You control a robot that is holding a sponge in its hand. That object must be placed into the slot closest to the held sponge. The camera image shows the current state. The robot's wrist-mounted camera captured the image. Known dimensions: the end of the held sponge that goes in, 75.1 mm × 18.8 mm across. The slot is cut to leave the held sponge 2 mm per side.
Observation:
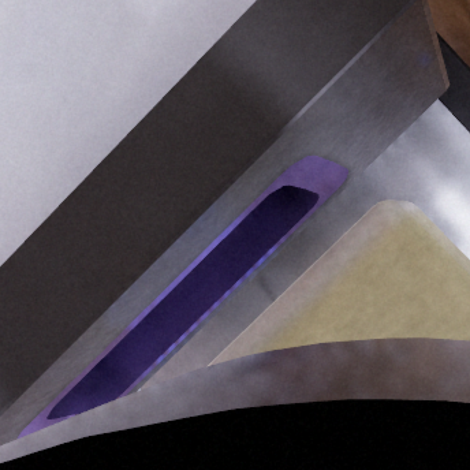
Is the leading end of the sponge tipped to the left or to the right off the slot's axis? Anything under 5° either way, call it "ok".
ok
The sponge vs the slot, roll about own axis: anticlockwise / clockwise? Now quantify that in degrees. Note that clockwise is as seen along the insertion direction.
0°
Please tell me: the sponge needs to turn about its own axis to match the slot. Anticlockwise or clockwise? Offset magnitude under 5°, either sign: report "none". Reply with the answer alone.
none
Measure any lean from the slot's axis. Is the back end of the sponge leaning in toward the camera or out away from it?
away
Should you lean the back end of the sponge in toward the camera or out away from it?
toward
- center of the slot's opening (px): (186, 305)
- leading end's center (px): (281, 300)
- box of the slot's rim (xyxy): [46, 185, 319, 419]
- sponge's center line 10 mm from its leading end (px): (309, 332)
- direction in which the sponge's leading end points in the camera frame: [-0.65, -0.72, 0.25]
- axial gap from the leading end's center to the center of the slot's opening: 13 mm
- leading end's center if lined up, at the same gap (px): (219, 346)
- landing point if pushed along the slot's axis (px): (248, 261)
